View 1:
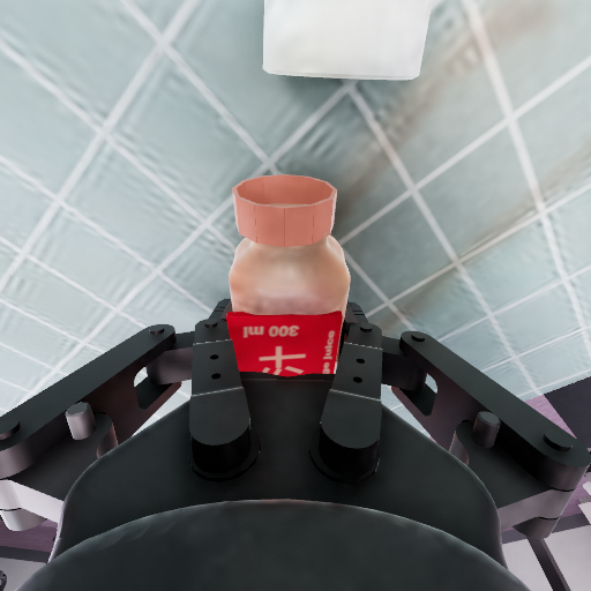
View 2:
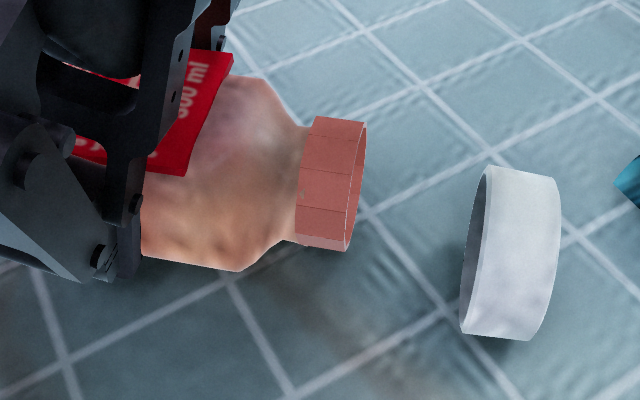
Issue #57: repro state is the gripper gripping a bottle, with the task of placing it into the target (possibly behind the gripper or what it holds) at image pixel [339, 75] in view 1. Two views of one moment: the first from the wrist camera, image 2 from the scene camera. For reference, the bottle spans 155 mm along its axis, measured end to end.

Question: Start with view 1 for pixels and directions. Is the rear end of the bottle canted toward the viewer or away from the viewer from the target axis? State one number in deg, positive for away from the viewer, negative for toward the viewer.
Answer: -1

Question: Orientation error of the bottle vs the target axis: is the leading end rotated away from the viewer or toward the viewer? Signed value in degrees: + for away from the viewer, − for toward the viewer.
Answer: 1
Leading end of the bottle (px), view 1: (284,188)
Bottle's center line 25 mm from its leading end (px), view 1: (284,252)
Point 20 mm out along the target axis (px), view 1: (332,153)
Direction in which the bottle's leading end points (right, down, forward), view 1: [0.02, -0.79, -0.61]
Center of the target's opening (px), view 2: (472,248)
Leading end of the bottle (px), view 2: (356,186)
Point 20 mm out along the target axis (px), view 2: (392,235)
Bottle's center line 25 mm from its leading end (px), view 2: (269,173)
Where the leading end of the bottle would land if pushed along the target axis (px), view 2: (475,204)
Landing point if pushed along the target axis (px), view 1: (285,73)
